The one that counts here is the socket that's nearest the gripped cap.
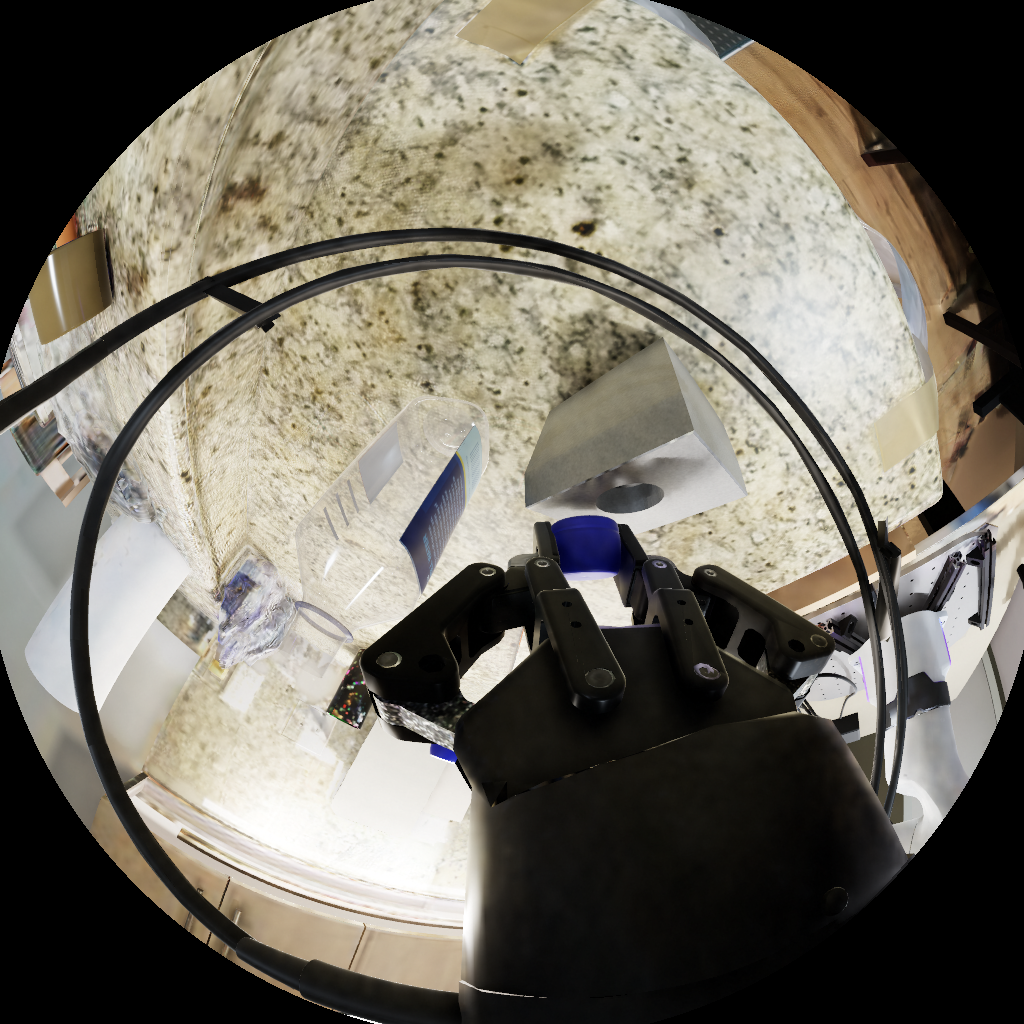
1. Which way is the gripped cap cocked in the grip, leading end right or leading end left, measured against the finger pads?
Left
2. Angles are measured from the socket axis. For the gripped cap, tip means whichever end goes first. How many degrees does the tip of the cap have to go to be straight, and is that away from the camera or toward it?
4.7°, away from the camera
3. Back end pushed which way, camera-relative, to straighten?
Toward the camera.
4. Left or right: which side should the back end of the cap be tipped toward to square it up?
Right
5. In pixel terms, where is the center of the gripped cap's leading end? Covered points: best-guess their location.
[583, 524]
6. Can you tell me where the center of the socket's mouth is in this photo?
[630, 499]
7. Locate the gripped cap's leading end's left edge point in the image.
[550, 527]
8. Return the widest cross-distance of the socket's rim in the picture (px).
70
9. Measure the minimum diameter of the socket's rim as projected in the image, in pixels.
29
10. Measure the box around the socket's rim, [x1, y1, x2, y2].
[595, 483, 664, 513]
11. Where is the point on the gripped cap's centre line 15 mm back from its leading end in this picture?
[585, 557]
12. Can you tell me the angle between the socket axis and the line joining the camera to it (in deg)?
66.1
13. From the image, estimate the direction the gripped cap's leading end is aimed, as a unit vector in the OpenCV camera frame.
[-0.01, -0.95, 0.32]
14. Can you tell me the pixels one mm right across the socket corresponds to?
2.2
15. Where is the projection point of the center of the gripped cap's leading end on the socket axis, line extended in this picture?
[633, 520]
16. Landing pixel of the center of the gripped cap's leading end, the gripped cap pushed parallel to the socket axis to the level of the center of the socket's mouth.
[581, 503]
